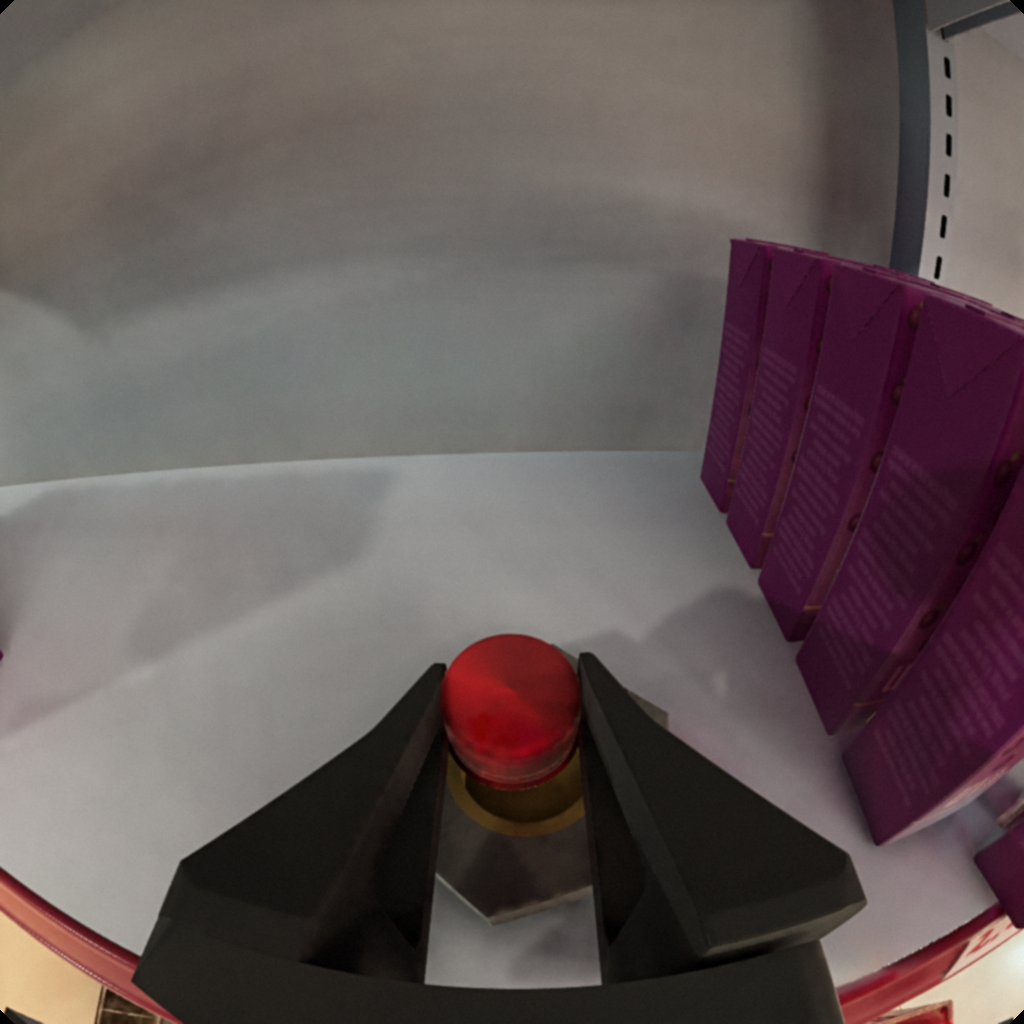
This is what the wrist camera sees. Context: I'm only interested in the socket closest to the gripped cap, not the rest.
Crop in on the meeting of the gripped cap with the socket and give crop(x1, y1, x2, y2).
crop(340, 560, 640, 860)
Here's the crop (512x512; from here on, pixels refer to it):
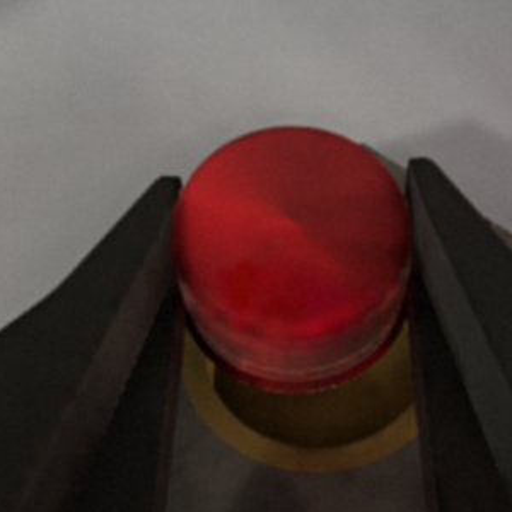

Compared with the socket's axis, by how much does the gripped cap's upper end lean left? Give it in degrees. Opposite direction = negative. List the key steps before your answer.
Leading end at [294, 285]
20 mm back along its center line: [292, 225]
If it were straight, that would be at [290, 204]
The difference has a component of 1.3 px right
At about 8.2 px/mm, that's 1.3 / 8.2 = 0.2 mm
Its upper end leans asin(0.2 / 20) = 1° that way, so its leading end points left
Final answer: -1

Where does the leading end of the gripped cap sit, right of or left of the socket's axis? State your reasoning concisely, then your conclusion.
Leading end at [294, 285], socket at [317, 345]
Gap along the axis ≈ 20.0 mm
Pushed straight in, it lands at [298, 346]
Its miss has a component of 19.3 px left
Scale that way ≈ 6.28 px/mm
Offset = 19.3 / 6.28 = 3.1 mm
Final answer: Left

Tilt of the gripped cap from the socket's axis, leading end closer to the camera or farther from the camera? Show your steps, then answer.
Leading end at [294, 285]
20 mm back along its center line: [292, 225]
If it were straight, that would be at [290, 204]
The difference has a component of 20.2 px closer to the camera
At about 6.57 px/mm, that's 20.2 / 6.57 = 3.1 mm
Its upper end leans asin(3.1 / 20) = 9° that way, so its leading end points farther from the camera
Final answer: Farther

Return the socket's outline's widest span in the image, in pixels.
225

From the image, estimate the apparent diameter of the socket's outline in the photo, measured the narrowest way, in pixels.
193

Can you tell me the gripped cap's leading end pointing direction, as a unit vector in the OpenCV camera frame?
[0.02, 0.73, 0.69]
